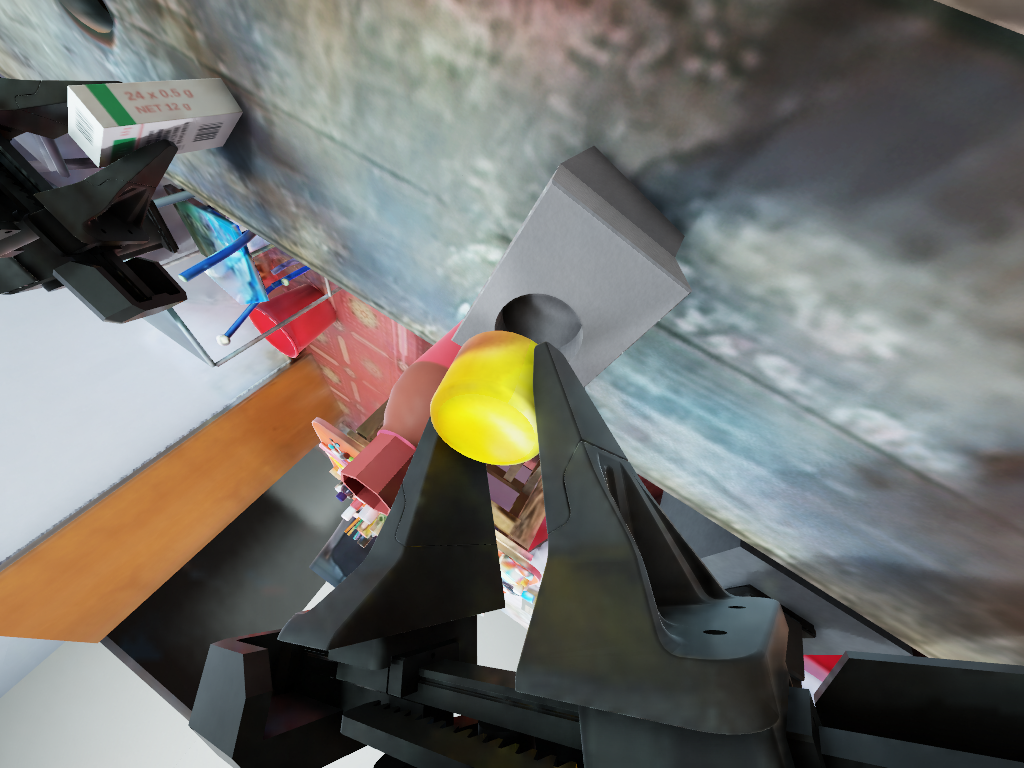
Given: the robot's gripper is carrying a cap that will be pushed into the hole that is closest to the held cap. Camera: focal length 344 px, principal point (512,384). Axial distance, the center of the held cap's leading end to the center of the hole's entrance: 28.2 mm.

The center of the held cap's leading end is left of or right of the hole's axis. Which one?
left
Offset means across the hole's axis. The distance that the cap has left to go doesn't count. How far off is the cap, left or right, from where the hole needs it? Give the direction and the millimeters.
7.0 mm left
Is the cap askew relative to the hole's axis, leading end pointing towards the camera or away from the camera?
towards
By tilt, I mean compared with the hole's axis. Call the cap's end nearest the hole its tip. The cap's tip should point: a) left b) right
a
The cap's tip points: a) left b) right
b
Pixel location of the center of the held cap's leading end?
(507,371)
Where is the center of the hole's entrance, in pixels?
(537,335)
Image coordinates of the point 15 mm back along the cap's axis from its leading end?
(496,402)
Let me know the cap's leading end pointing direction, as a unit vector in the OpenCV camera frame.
[0.22, -0.66, 0.72]
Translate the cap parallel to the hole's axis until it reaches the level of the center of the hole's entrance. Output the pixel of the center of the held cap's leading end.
(521,328)
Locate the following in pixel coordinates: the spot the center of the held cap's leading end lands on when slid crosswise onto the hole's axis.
(527,378)
